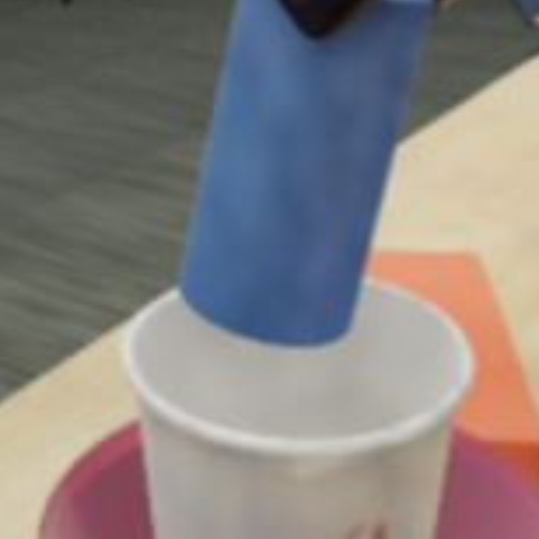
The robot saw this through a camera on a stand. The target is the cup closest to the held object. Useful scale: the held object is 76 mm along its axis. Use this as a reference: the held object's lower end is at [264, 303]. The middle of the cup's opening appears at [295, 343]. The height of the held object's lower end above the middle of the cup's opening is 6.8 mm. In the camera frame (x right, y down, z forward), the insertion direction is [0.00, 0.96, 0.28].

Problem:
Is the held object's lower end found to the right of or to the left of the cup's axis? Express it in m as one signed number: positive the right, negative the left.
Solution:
-0.007
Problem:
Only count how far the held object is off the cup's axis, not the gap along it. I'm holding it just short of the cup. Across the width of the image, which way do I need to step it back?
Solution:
To the right.
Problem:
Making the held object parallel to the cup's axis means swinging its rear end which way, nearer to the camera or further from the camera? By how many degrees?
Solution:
nearer, 1 degree
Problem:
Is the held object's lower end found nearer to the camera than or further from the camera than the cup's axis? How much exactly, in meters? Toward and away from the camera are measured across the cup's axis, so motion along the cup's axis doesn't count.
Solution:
further, 0.006 m
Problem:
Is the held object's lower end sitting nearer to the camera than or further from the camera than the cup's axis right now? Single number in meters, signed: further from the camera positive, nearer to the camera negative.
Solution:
0.006
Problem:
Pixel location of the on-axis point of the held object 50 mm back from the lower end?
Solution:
[316, 92]
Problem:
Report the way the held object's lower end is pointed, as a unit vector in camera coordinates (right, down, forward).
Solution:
[-0.21, 0.94, 0.27]
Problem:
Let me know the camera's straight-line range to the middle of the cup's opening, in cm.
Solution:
26.4 cm
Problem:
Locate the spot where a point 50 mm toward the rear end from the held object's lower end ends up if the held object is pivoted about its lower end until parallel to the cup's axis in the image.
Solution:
[266, 87]
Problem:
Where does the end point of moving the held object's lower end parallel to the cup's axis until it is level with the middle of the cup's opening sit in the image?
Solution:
[264, 330]
